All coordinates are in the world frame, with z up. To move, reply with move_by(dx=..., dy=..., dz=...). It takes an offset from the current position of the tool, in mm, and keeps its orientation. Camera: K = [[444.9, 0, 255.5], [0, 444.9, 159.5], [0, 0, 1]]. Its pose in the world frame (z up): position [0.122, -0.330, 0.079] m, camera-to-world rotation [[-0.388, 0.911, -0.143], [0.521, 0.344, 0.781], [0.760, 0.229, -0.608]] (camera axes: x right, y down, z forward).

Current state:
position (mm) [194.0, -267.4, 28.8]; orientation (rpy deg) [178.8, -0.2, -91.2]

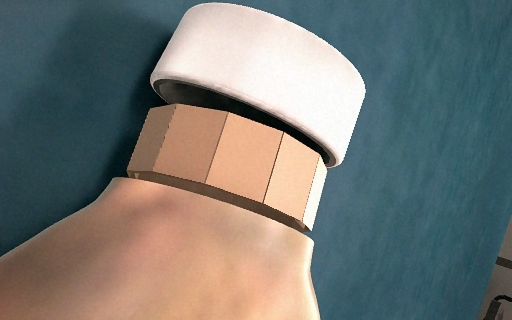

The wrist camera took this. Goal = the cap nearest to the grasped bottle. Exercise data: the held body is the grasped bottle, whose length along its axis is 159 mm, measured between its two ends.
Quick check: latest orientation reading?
[178.8, -0.2, -91.2]

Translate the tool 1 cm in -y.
move_by(dx=0.0, dy=-10.0, dz=0.0)

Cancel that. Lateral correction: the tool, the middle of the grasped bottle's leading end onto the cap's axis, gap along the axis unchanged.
move_by(dx=0.0, dy=2.8, dz=-2.7)
